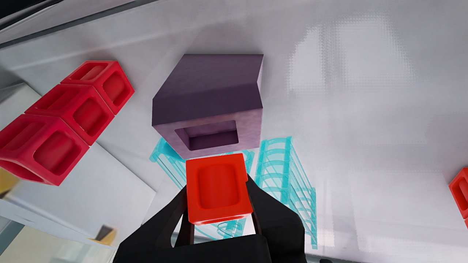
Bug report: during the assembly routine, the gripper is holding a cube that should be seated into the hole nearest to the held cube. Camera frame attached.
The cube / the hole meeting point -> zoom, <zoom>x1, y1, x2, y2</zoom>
<zoom>120, 80, 280, 240</zoom>
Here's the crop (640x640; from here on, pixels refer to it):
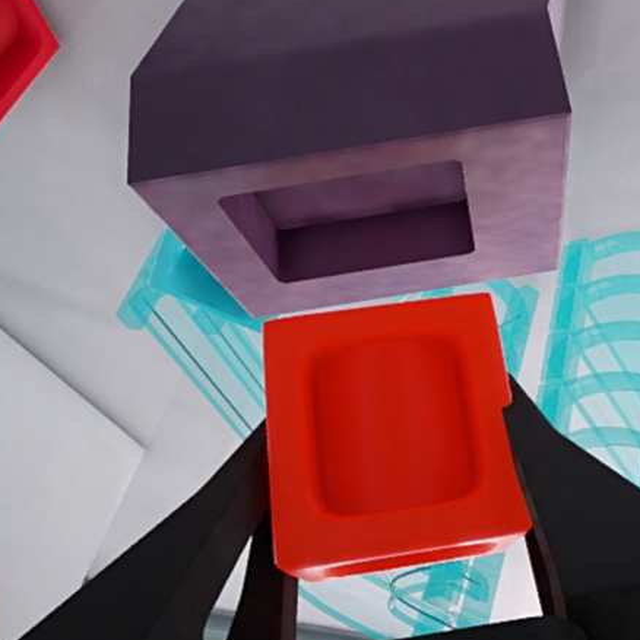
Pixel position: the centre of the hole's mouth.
(360, 228)
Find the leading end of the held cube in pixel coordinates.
(381, 337)
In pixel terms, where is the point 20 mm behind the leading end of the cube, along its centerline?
(392, 432)
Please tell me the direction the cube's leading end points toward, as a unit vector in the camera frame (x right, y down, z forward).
[-0.15, -0.89, 0.43]
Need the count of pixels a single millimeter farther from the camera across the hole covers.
1.9
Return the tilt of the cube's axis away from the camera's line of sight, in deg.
72
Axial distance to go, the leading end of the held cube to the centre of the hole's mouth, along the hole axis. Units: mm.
24.7 mm
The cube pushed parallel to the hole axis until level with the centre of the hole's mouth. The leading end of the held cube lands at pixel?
(370, 232)
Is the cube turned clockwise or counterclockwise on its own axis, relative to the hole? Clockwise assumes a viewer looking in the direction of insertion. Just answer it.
clockwise
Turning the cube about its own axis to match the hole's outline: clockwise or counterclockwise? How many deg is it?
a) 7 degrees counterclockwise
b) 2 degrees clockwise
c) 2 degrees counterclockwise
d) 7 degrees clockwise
a
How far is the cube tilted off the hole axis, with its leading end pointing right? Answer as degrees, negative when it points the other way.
-1
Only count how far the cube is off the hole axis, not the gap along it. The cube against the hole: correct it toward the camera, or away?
toward the camera
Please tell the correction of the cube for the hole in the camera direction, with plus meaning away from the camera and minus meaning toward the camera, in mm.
-2.4 mm
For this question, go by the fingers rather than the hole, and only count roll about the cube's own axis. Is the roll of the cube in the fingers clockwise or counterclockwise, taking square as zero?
clockwise
